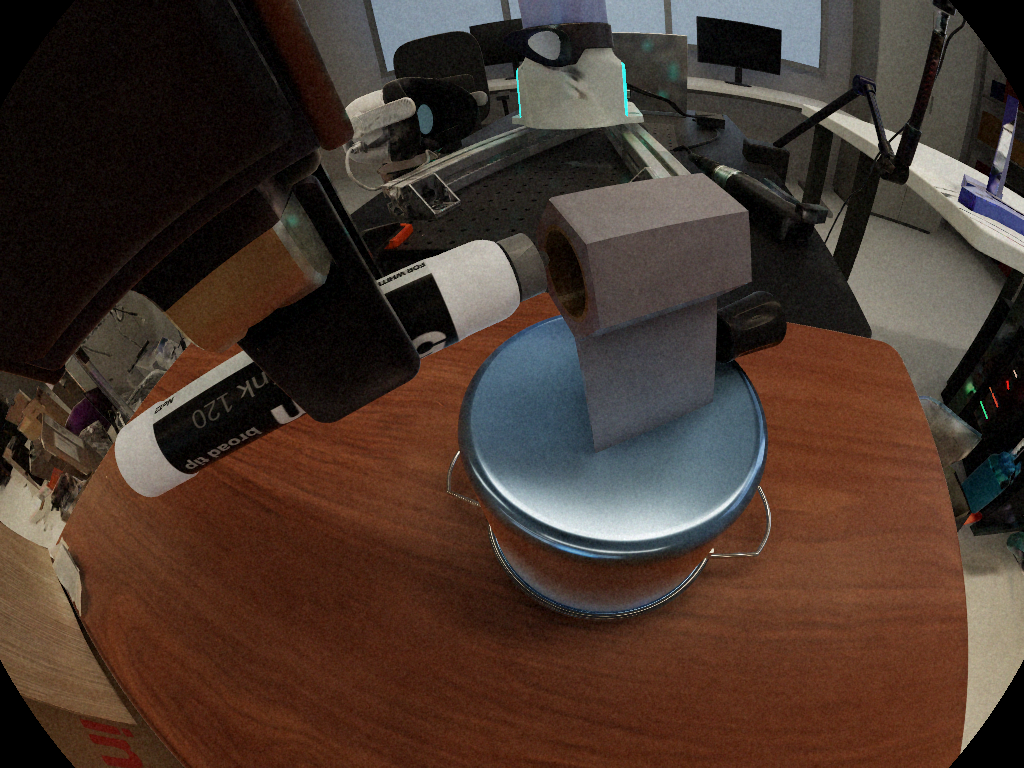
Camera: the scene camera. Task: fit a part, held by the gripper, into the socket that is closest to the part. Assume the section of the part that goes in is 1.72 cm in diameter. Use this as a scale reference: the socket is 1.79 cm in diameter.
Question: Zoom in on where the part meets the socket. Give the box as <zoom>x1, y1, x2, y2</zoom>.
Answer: <zoom>370, 150, 660, 440</zoom>
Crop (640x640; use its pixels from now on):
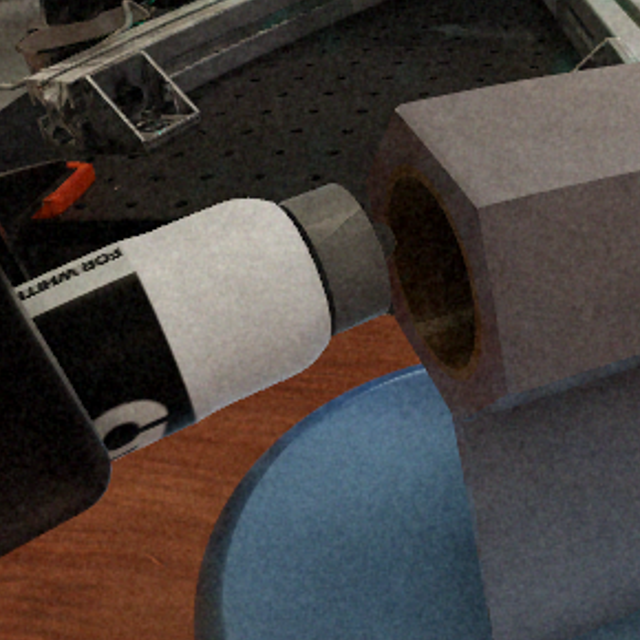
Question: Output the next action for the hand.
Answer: Swing the part's tail end 6° toward the top of the picture and 3° further from the camera, pivoting on its leading end. Shift the part 4.2 mm toward the bottom of the picture and 3.7 mm nearer to the camera. Then guide it straight in.
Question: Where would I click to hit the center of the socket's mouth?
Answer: [429, 273]
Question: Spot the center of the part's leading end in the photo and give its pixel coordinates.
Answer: [393, 235]
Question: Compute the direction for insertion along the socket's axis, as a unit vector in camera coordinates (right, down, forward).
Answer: [0.94, -0.33, 0.13]
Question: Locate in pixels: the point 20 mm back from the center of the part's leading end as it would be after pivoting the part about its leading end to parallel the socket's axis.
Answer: [183, 297]
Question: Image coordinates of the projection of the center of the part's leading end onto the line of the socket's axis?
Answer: [419, 276]
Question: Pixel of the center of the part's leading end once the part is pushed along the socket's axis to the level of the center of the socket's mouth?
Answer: [403, 232]
